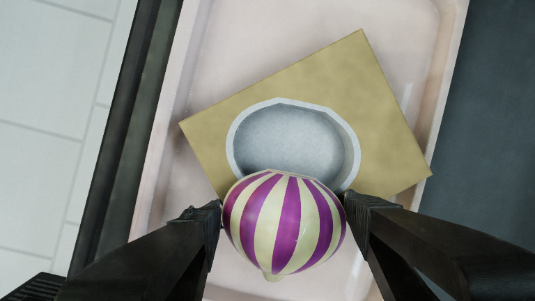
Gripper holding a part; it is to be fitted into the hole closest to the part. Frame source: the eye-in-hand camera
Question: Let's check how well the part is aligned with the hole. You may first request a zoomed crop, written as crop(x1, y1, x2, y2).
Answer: crop(170, 11, 460, 301)
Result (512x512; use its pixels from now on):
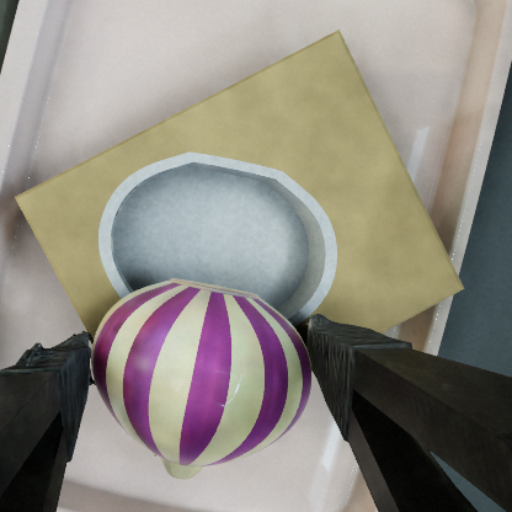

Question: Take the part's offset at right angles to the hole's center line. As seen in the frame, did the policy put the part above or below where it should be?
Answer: Below

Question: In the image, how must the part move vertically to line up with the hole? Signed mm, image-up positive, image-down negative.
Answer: +29.9 mm

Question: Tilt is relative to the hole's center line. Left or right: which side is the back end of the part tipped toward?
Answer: Left

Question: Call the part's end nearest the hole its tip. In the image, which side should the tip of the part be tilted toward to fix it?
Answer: Left

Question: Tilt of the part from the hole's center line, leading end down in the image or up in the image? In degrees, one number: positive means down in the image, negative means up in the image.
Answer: 3.1

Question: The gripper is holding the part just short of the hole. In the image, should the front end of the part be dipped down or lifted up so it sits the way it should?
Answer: up

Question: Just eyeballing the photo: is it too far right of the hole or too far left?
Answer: It's too far left.

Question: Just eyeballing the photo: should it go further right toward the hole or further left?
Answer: It should go further right.

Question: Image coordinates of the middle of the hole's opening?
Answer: [218, 252]

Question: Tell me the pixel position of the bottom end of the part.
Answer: [199, 366]

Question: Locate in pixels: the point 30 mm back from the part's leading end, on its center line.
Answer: [208, 395]

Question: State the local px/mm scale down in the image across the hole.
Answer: 3.8

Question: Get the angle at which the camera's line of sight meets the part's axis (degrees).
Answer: 12.2 degrees

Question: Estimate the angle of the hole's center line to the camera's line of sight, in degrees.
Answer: 9.3 degrees

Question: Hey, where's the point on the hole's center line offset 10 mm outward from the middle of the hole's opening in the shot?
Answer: [224, 255]

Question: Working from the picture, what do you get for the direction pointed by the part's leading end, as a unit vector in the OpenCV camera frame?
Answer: [-0.02, 0.00, 1.00]

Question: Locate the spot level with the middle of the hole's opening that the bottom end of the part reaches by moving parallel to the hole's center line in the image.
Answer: [197, 364]

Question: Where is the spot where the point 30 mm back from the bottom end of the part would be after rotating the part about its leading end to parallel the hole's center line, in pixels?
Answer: [215, 403]
